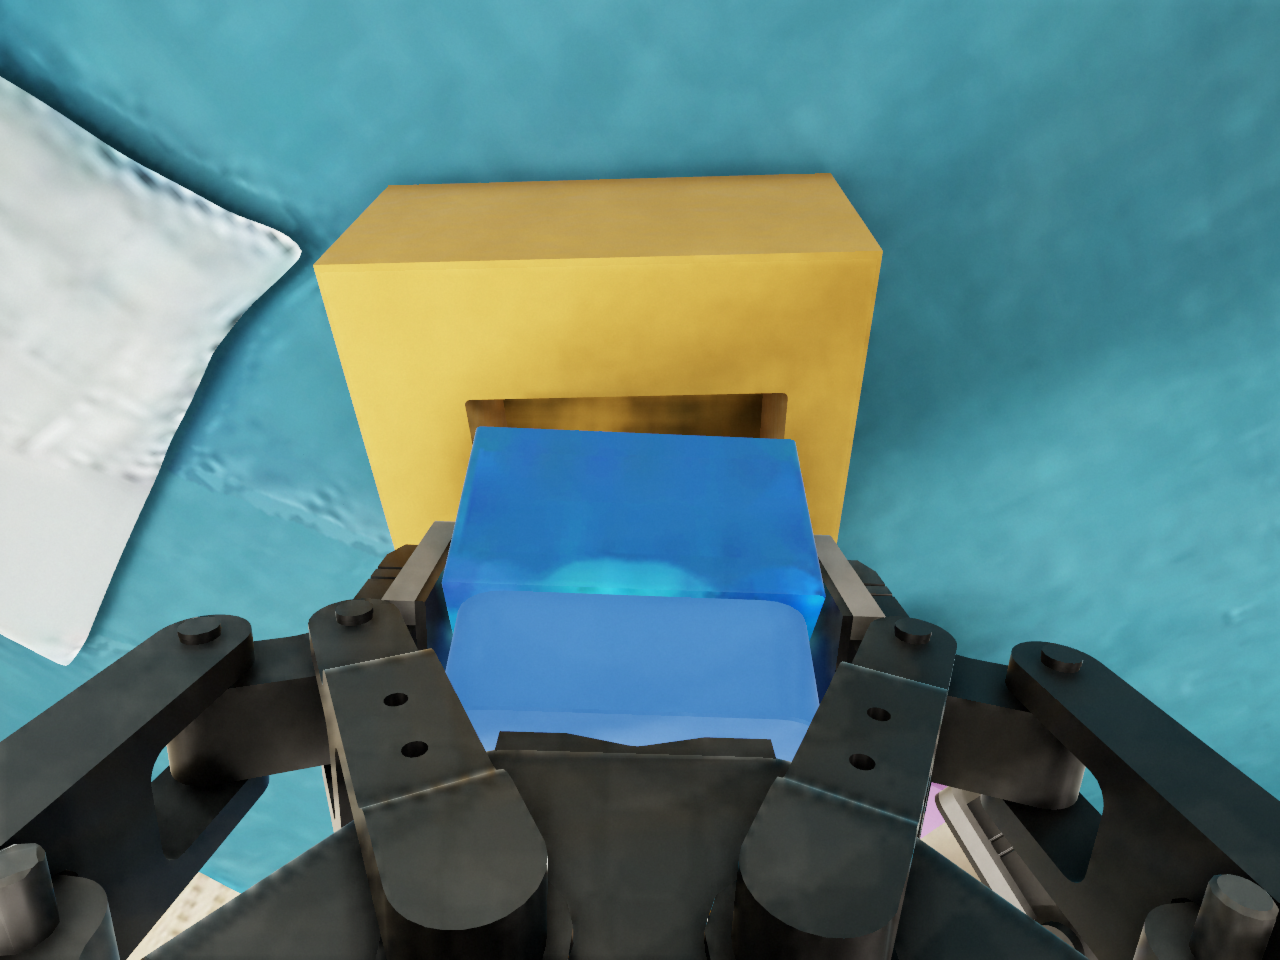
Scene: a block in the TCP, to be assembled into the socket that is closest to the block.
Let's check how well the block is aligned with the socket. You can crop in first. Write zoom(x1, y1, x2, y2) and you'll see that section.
zoom(440, 180, 1130, 870)
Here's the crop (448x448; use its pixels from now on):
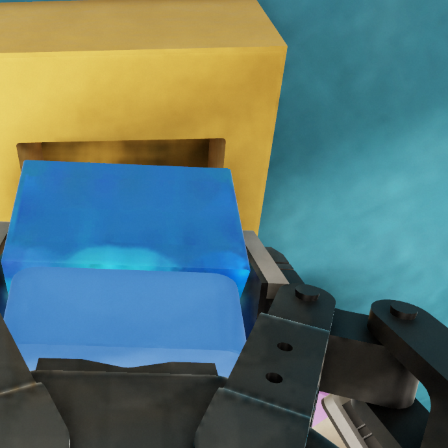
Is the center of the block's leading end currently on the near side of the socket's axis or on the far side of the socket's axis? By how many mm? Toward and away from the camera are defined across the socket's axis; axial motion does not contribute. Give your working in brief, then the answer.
Leading end at (124, 232), socket at (124, 222)
Gap along the axis ≈ 6.4 mm
Pushed straight in, it lands at (124, 220)
Its miss has a component of 2.3 px to the near side
Scale that way ≈ 2.19 px/mm
Offset = 2.3 / 2.19 = 1.1 mm
=> 1.1 mm to the near side
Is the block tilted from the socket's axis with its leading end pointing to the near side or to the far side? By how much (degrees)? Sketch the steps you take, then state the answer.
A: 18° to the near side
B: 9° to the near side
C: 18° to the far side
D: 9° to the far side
If it were straight, the block would be seen about 41° from end-on
It's seen about 50° from end-on
Its rear end leans 50 - 41 = 9° to the far side, so its leading end points to the near side
=> B
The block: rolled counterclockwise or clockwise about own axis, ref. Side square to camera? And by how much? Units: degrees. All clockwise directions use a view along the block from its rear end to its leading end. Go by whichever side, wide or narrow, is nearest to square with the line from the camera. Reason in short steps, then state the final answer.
Across its leading end, its midline runs from (32, 228) to (214, 235)
Square to the camera, that would run from (32, 229) to (215, 234)
So it's rolled about 1° clockwise
=> 1° clockwise
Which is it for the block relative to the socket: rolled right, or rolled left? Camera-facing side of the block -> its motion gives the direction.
right
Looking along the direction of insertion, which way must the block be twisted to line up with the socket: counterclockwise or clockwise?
counterclockwise
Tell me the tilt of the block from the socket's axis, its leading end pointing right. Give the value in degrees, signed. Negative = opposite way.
0
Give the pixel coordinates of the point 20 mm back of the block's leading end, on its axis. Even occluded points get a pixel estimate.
(122, 280)
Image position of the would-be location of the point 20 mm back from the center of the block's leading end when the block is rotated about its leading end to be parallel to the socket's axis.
(122, 273)
